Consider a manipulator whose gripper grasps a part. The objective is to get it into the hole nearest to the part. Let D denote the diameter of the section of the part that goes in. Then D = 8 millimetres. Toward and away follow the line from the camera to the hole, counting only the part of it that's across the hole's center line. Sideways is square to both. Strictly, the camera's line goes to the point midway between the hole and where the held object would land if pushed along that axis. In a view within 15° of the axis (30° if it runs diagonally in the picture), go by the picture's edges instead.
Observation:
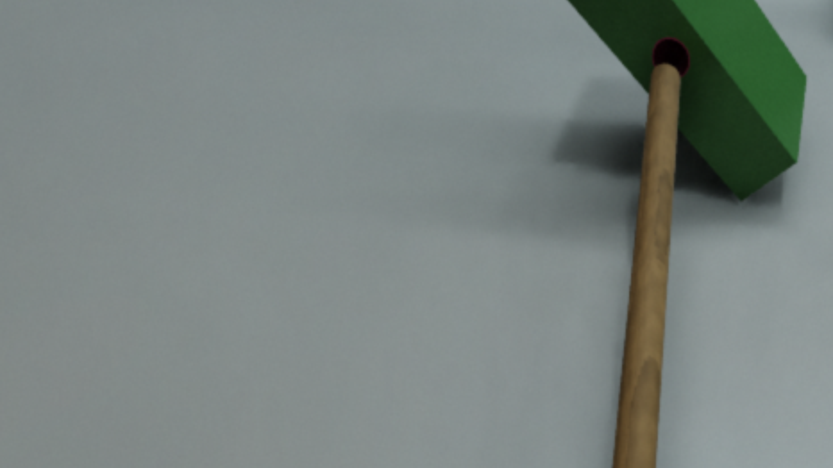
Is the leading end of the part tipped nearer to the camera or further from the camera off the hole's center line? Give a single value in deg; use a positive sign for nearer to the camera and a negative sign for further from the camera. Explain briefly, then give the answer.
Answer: Leading end at x=665, y=76
50 mm back along its center line: x=655, y=203
If it were straight, that would be at x=628, y=183
The difference has a component of 8.5 px further from the camera
At about 3.75 px/mm, that's 8.5 / 3.75 = 2.3 mm
Its back end leans asin(2.3 / 50) = 3° that way, so its leading end points nearer to the camera
So: 3
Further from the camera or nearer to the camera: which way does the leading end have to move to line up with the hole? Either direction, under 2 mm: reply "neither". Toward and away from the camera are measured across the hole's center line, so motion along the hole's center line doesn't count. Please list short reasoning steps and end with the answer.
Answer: Leading end at x=665, y=76, hole at x=670, y=59
Gap along the axis ≈ 3.5 mm
Pushed straight in, it lands at x=668, y=69
Its miss has a component of 11.1 px further from the camera
Scale that way ≈ 3.78 px/mm
Offset = 11.1 / 3.78 = 2.9 mm
So: nearer
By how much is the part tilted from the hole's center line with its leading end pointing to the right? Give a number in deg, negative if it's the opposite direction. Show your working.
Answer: Leading end at x=665, y=76
50 mm back along its center line: x=655, y=203
If it were straight, that would be at x=628, y=183
The difference has a component of 32.6 px to the right
At about 4.49 px/mm, that's 32.6 / 4.49 = 7.3 mm
Its back end leans asin(7.3 / 50) = 8° that way, so its leading end points to the left
So: -8
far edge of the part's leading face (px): x=661, y=89
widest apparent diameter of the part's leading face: 31 px
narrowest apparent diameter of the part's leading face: 29 px
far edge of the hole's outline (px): x=664, y=75
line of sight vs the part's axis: 31°
